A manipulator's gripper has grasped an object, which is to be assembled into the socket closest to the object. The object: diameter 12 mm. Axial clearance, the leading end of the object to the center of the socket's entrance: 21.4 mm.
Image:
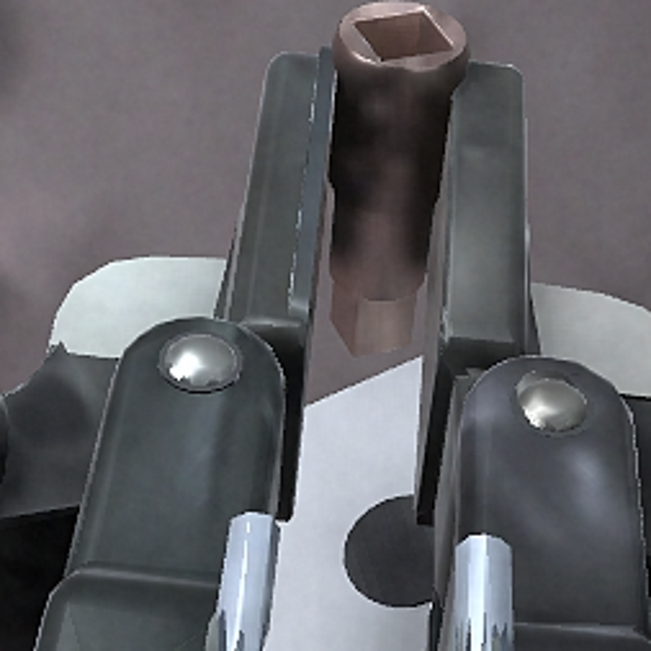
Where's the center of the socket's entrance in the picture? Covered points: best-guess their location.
(407, 549)

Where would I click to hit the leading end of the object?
(370, 334)

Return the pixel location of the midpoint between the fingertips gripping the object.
(386, 143)

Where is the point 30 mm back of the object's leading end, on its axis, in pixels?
(398, 72)

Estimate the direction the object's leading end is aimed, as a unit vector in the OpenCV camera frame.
[-0.06, 0.81, 0.58]

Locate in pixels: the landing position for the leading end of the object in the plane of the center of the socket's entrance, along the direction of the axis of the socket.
(406, 461)

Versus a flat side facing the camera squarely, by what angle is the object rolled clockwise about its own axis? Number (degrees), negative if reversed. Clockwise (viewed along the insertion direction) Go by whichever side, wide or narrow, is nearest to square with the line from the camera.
-27

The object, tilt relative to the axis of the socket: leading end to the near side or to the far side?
near side

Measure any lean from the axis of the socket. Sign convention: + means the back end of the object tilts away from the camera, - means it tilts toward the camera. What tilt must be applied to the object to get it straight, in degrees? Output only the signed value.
-7

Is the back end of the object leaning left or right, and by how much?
Right, 17°

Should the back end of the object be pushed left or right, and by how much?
Left, 17°

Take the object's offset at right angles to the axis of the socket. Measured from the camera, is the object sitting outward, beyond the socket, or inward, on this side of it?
Outward

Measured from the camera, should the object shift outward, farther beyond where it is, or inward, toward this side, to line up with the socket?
Inward
